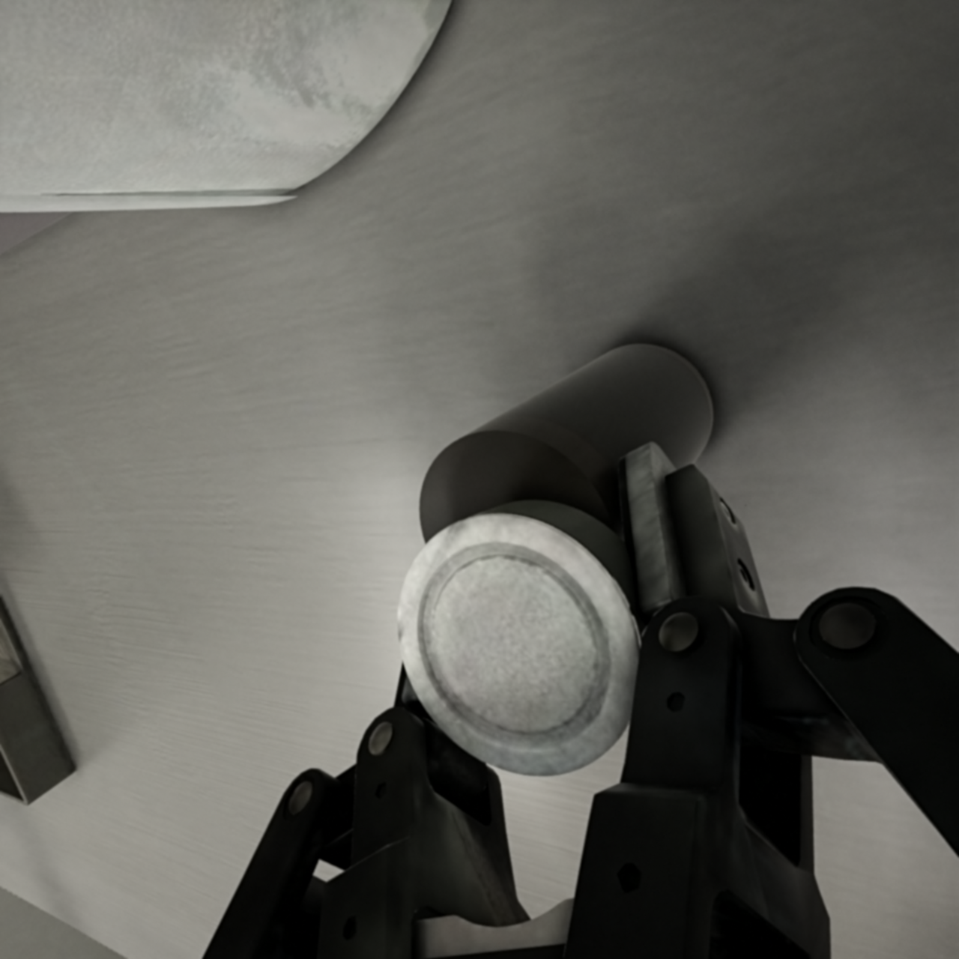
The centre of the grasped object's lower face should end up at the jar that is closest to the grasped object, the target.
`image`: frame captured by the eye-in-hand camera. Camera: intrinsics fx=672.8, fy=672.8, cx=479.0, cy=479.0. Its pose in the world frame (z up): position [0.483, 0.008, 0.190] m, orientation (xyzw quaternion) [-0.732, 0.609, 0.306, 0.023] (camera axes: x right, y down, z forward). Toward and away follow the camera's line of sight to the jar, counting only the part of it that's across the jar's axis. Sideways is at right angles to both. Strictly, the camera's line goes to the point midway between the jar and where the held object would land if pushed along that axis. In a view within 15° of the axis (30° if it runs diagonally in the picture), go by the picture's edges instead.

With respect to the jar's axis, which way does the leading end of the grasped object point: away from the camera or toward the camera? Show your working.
If it were straight, the grasped object would be seen about 40° from end-on
It's seen about 30° from end-on
Its tail end leans 40 - 30 = 10° toward the camera, so its leading end points away from the camera
Final answer: Away
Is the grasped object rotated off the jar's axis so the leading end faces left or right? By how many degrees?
Right, 8°
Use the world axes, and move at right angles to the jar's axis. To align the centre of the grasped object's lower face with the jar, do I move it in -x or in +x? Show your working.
Move right ≈ -14.0 mm, along [-0.50, -0.87, 0.00]
Move away from the camera ≈ 0.8 mm, along [-0.87, 0.50, 0.00]
x: -14.0 × -0.5 + 0.8 × -0.87 = 6.3 mm
Final answer: +x
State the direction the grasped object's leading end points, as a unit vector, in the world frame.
[-0.21, -0.03, -0.98]
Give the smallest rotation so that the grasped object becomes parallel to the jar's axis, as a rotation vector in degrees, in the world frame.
[2, -12, 0]
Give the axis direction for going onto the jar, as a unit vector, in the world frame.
[0.00, 0.00, -1.00]
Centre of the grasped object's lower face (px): (541, 620)
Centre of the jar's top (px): (510, 534)
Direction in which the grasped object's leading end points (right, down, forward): [0.48, -0.13, 0.87]
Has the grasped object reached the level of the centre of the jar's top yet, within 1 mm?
No
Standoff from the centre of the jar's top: 12.6 mm
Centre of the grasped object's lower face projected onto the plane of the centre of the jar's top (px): (569, 585)
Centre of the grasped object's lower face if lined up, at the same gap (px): (478, 564)
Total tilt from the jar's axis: 13°
